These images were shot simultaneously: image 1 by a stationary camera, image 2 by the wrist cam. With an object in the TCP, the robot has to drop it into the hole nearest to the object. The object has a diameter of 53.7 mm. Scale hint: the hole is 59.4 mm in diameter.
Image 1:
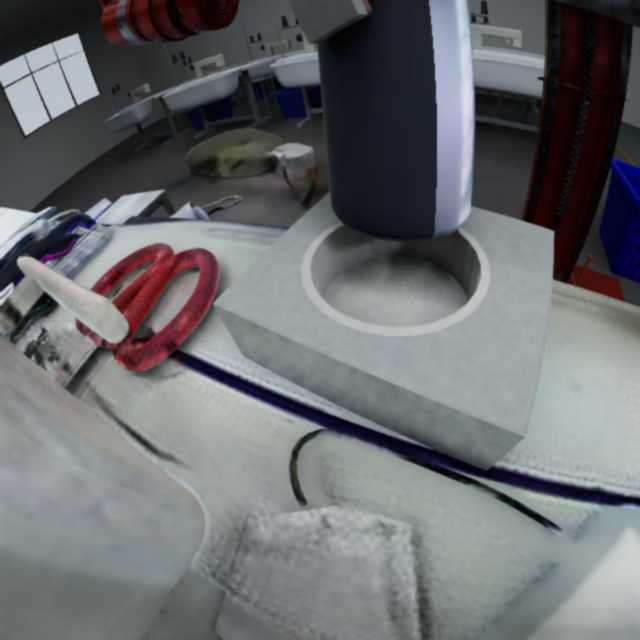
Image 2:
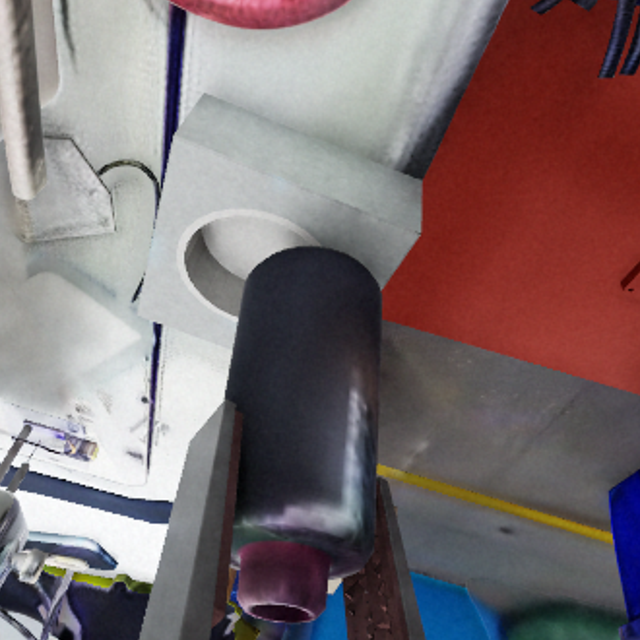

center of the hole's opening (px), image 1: (395, 258)
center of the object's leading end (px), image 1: (400, 208)
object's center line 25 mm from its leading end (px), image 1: (400, 147)
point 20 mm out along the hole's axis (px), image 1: (394, 208)
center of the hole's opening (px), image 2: (254, 274)
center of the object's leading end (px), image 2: (312, 293)
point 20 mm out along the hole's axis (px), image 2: (242, 310)
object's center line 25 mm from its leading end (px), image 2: (307, 343)
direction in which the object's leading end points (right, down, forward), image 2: [0.10, -0.67, 0.74]
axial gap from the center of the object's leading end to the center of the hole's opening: 5.3 mm
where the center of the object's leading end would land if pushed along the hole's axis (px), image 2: (314, 283)
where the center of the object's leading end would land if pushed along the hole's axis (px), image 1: (401, 220)
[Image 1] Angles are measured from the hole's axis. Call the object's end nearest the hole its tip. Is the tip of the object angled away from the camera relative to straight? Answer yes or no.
no
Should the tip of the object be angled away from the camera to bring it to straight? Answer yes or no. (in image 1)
yes
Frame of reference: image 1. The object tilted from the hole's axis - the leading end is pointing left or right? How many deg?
1.1° left
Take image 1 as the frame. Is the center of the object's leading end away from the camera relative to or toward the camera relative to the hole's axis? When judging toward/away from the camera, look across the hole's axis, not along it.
away
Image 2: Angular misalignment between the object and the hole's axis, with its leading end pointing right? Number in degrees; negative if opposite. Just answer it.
-5.1
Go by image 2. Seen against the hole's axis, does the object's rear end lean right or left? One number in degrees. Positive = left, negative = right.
-5.1
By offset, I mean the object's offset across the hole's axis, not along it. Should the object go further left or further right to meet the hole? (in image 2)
left
